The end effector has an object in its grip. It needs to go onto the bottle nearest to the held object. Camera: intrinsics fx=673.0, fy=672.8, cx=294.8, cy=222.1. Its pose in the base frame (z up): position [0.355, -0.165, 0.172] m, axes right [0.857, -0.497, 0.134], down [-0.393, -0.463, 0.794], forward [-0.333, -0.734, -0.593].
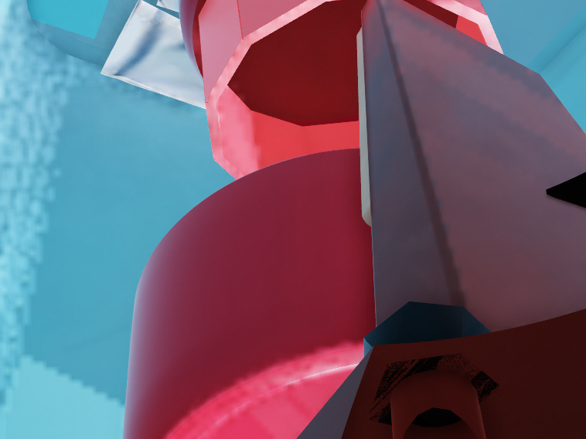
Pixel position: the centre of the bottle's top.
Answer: (358, 117)
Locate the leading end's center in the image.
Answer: (342, 314)
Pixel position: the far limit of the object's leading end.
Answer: (373, 422)
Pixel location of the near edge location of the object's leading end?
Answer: (295, 154)
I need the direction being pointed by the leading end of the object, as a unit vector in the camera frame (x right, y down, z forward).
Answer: [-0.10, -0.65, 0.75]
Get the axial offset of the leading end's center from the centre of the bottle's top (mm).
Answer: 27.9 mm
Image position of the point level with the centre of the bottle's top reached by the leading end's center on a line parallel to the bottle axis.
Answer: (308, 145)
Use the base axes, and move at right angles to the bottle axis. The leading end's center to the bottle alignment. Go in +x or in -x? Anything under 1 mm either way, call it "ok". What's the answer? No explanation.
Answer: +x
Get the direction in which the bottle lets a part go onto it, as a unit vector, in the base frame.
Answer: [0.00, 0.00, -1.00]
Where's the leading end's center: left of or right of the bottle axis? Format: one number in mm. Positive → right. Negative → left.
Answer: -7.7
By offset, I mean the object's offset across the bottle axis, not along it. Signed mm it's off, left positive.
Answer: 7.7 mm
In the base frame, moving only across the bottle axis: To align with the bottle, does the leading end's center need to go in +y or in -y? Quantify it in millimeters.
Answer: +y, 0.6 mm
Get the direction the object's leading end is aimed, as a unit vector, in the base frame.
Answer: [-0.09, -0.20, -0.98]
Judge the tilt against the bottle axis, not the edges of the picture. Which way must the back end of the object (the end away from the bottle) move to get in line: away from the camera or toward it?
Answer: Away from the camera
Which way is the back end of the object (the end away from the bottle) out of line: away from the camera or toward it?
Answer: Toward it
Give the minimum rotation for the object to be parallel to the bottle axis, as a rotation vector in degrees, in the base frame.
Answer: [12, -5, 0]
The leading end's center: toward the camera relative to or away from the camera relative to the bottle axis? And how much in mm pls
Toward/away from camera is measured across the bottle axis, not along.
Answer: away, 3.2 mm
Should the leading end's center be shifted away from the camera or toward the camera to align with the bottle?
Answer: toward
